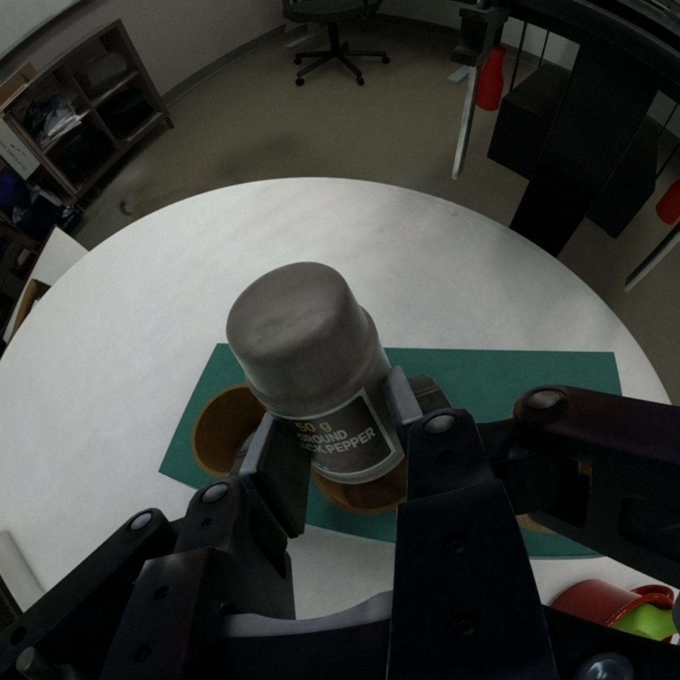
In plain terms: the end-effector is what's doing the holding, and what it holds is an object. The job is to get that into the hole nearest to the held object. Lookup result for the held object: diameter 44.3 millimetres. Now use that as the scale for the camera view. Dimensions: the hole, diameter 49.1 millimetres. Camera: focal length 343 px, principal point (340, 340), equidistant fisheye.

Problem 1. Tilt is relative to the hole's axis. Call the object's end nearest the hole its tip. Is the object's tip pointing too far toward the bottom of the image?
Yes
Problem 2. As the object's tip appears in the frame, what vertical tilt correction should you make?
Tip tilted up
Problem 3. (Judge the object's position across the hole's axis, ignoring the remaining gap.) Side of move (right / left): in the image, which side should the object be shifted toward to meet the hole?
Right
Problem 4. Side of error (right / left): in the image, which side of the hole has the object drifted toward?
Left
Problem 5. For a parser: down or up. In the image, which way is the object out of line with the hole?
up
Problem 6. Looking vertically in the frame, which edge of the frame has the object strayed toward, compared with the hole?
The top edge
